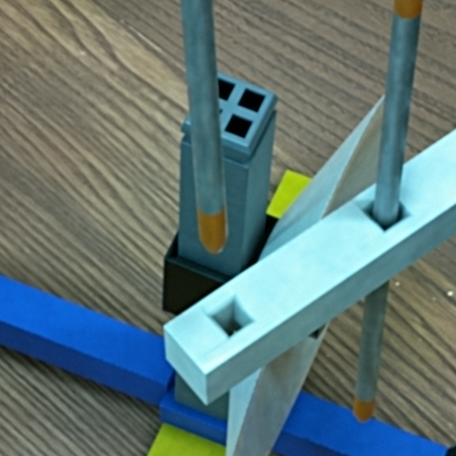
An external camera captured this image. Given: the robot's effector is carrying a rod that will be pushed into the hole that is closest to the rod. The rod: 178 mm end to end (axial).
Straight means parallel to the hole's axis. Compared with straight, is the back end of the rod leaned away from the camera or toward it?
Away from the camera
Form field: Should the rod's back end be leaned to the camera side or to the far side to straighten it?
The back end should be leaned 7.1° to the camera side.
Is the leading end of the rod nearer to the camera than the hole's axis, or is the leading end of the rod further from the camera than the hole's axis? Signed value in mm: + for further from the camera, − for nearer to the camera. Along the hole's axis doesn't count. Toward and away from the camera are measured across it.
0.0
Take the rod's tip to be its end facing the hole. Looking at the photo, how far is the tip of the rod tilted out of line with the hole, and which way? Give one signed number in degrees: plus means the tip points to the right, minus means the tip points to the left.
2.0°
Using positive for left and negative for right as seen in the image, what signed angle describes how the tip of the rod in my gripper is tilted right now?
-2.0°
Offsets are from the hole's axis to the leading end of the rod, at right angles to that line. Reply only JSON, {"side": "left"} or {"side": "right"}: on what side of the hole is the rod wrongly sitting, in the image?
{"side": "left"}
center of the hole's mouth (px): (231, 317)
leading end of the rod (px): (214, 249)
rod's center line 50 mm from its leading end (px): (201, 73)
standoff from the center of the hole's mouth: 28.0 mm
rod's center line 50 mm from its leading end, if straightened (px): (212, 102)
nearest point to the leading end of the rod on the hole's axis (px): (231, 248)
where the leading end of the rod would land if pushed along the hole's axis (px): (215, 317)
